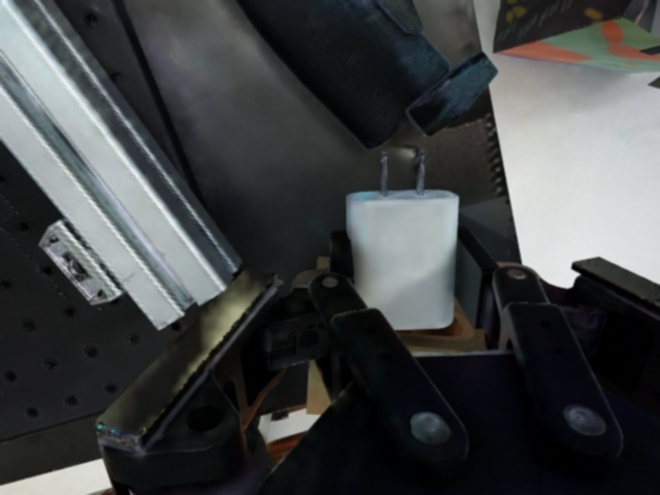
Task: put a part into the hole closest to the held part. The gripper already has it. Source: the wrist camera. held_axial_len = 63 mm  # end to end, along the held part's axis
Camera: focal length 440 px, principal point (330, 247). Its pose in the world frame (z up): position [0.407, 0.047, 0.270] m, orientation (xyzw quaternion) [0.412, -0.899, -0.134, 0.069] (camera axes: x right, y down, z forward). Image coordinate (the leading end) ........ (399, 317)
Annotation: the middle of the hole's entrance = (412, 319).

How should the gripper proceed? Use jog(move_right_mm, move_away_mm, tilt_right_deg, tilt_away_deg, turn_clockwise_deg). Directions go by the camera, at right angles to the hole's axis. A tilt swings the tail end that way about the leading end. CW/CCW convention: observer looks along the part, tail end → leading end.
jog(4.8, 10.5, 8, -1, 0)

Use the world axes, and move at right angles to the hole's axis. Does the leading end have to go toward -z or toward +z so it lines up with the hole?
-z

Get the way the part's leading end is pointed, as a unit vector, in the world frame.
[-0.78, 0.63, 0.04]

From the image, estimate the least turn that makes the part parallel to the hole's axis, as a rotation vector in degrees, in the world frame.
[-2, -2, -8]

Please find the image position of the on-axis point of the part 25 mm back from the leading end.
(400, 254)

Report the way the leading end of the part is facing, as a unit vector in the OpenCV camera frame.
[0.03, 0.97, 0.26]

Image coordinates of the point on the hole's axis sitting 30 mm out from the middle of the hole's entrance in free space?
(424, 249)

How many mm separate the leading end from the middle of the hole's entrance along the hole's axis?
4.7 mm

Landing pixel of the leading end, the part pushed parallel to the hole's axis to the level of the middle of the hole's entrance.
(397, 328)

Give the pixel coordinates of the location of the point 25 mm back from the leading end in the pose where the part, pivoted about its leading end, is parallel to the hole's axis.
(409, 256)
